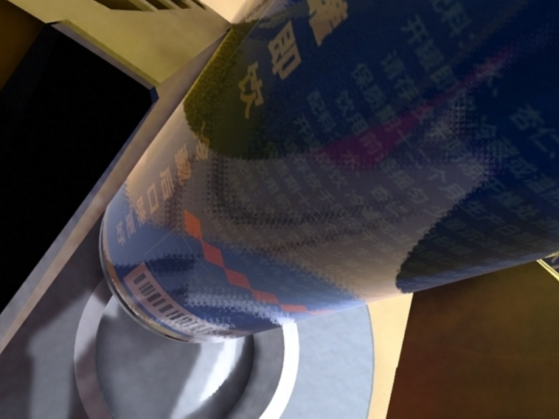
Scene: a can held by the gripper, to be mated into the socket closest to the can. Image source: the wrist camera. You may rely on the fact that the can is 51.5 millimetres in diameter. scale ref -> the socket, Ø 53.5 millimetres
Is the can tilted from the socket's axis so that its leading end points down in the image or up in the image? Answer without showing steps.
down
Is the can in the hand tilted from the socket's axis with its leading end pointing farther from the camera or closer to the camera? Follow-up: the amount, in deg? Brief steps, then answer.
Leading end at (194, 247)
50 mm back along its center line: (287, 183)
If it were straight, that would be at (266, 197)
The difference has a component of 25.3 px farther from the camera
At about 4.65 px/mm, that's 25.3 / 4.65 = 5.4 mm
Its rear end leans asin(5.4 / 50) = 6° that way, so its leading end points closer to the camera
=> closer, 6°
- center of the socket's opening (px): (196, 347)
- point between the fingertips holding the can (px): (339, 154)
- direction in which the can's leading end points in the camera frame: [-0.49, 0.31, 0.82]
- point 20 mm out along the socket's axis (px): (218, 345)
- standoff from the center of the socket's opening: 10.3 mm
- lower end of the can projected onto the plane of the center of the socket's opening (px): (185, 254)
